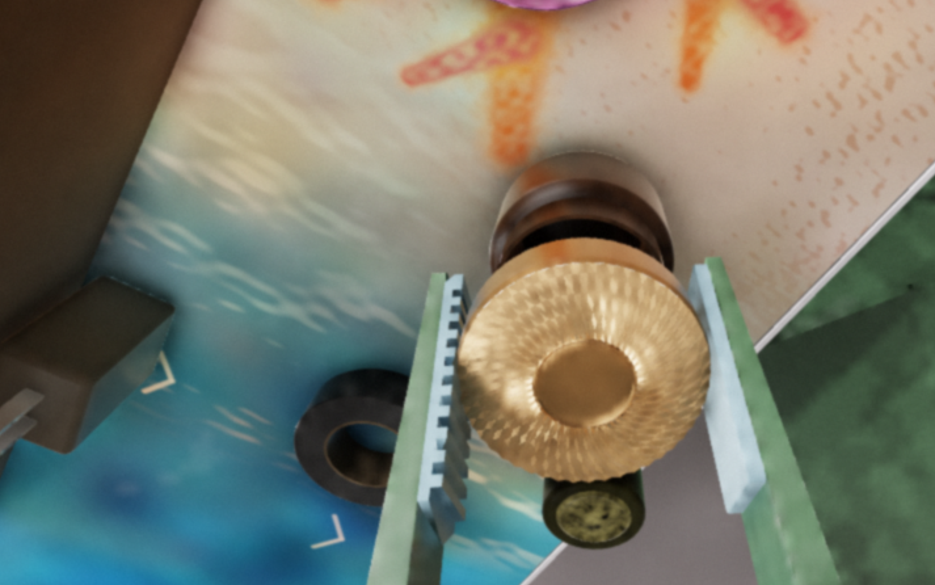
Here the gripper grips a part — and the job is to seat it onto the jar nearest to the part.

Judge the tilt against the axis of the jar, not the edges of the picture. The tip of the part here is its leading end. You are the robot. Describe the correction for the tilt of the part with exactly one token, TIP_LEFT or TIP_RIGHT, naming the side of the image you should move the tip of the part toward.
TIP_RIGHT
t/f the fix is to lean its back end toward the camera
false
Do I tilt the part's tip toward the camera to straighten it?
Yes.
